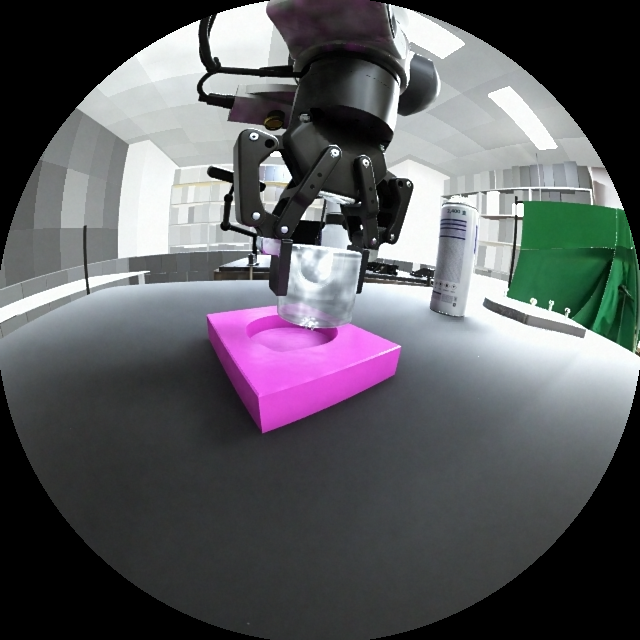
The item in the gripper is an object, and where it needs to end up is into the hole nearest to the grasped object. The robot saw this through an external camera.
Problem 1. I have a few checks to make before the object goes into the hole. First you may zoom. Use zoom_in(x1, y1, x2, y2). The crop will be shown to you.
zoom_in(180, 170, 410, 400)
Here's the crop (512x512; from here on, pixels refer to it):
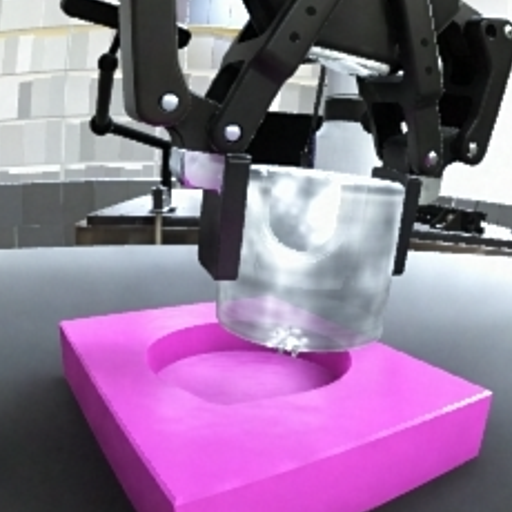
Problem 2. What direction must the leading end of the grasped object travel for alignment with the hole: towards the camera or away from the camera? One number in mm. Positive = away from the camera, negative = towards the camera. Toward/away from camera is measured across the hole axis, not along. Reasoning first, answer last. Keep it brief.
Lower end at [298, 320], hole at [246, 354]
Gap along the axis ≈ 2.9 mm
Pushed straight in, it lands at [297, 328]
Its miss has a component of 28.8 px away from the camera
Scale that way ≈ 1.03 px/mm
Offset = 28.8 / 1.03 = 28.0 mm
So: -28.0
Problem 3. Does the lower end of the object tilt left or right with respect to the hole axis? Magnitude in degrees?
3° left
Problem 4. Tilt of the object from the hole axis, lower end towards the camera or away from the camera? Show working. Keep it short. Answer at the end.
If it were straight, the object would be seen about 73° from end-on
It's seen about 71° from end-on
Its back end leans 73 - 71 = 2° towards the camera, so its lower end points away from the camera
So: Away
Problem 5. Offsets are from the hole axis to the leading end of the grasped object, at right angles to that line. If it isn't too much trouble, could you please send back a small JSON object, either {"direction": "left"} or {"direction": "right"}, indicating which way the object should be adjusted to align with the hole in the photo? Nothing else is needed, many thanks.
{"direction": "left"}
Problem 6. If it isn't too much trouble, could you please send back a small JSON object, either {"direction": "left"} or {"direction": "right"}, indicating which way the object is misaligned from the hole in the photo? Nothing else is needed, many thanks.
{"direction": "right"}
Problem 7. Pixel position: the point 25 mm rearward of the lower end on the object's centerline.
[306, 249]
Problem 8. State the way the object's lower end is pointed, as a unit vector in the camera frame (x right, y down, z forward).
[-0.12, 0.93, 0.35]
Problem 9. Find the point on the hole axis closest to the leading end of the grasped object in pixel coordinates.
[246, 345]
